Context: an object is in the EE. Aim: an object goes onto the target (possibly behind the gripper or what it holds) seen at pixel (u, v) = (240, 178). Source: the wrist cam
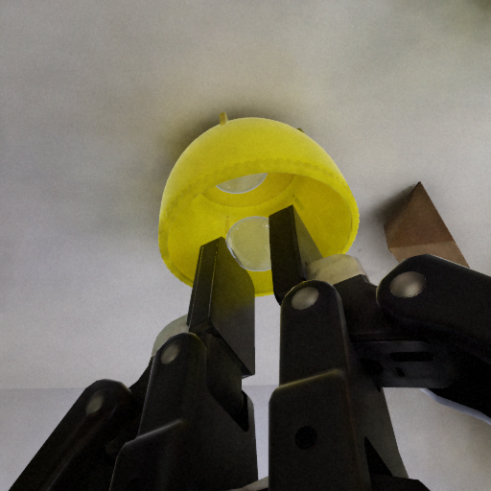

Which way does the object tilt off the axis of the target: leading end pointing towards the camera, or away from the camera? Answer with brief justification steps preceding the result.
If it were straight, the object would be seen about 50° from end-on
It's seen about 38° from end-on
Its tail end leans 50 - 38 = 12° towards the camera, so its leading end points away from the camera
Answer: away
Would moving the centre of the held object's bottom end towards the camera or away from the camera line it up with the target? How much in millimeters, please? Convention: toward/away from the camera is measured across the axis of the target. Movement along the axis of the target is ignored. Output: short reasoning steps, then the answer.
Leading end at (256, 239), target at (240, 178)
Gap along the axis ≈ 19.0 mm
Pushed straight on, it lands at (248, 196)
Its miss has a component of 18.8 px away from the camera
Scale that way ≈ 2.24 px/mm
Offset = 18.8 / 2.24 = 8.4 mm
Answer: towards, 8.4 mm
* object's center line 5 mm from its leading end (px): (257, 249)
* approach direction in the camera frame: [-0.13, -0.76, 0.63]
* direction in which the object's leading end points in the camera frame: [-0.05, -0.63, 0.78]
